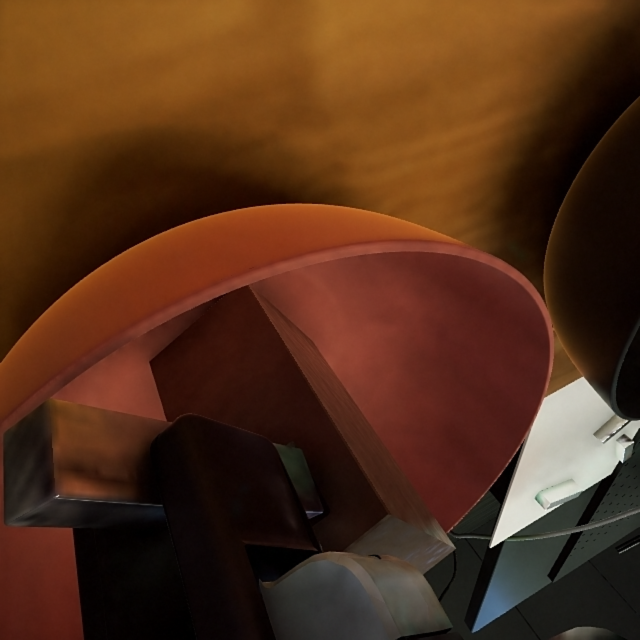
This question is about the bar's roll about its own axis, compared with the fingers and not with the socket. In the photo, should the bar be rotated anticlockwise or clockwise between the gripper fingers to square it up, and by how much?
It should be rotated 10° anticlockwise between the fingers.
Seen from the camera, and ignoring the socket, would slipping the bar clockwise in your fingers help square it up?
No
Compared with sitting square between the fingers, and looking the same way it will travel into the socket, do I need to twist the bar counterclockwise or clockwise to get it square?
counterclockwise
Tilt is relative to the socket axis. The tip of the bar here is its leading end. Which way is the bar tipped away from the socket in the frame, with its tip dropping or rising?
rising
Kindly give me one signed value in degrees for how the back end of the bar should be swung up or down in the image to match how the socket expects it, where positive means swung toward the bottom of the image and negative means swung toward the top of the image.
-10°
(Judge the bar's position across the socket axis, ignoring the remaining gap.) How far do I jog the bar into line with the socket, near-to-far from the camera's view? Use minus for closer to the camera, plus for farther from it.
+4.6 mm
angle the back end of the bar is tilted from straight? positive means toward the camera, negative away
+3°
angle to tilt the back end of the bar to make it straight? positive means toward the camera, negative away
-3°
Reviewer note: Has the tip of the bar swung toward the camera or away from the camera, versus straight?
The tip has swung 3° away from the camera.
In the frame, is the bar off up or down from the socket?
up
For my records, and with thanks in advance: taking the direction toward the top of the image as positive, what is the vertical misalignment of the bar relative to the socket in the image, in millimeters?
+2.0 mm
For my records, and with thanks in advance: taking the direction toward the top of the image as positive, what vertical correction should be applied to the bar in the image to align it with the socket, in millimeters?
-2.0 mm
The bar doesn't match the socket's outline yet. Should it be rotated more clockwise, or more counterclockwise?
It should be rotated more counterclockwise.
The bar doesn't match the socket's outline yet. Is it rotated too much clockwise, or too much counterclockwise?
It's rotated too much clockwise.
